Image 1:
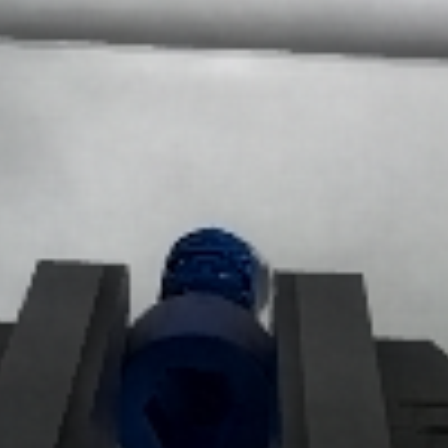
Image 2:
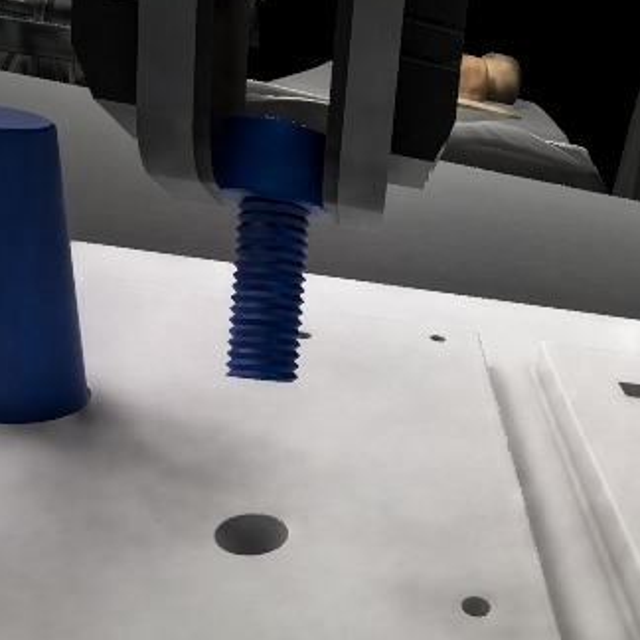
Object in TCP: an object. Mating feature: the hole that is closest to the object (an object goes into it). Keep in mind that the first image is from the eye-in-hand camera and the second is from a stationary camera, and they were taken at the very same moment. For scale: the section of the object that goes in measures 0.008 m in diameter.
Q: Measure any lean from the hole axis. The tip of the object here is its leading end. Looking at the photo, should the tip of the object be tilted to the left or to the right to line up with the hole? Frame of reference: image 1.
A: To the left.

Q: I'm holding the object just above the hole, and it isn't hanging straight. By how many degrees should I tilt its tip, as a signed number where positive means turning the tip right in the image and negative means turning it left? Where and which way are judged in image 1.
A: -2°

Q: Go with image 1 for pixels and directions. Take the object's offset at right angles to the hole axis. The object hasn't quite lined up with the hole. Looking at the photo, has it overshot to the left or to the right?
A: It has overshot to the left.

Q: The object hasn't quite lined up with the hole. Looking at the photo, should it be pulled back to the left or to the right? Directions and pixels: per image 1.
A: It should be pulled back to the right.

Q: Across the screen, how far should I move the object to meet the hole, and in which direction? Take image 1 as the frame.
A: 1 mm to the right

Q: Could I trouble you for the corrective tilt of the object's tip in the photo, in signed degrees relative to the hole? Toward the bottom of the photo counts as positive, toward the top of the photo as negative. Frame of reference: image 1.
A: +24°

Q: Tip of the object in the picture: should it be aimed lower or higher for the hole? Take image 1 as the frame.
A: lower
